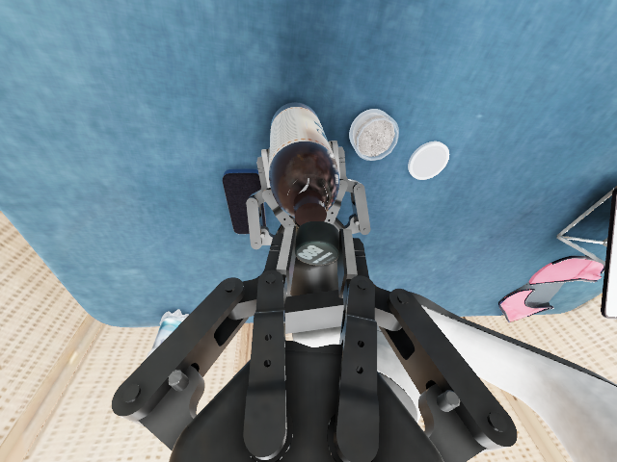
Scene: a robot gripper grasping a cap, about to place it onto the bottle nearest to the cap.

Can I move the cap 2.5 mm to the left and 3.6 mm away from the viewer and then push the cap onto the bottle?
No. Tilt the cap's rear end 11 degrees to the right and 10 degrees toward the viewer, pivoting on its leading end. Then make that move, and slide it straight on.
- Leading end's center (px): [317, 234]
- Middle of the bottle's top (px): [310, 216]
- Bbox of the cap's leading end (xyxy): [296, 220, 339, 246]
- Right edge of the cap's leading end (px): [339, 233]
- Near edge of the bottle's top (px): [308, 203]
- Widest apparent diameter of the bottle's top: 32 px
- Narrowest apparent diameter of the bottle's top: 25 px
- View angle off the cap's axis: 54 degrees
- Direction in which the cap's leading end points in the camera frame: [0.06, -0.80, 0.60]
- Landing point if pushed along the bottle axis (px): [313, 211]
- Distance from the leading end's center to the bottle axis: 4.4 mm
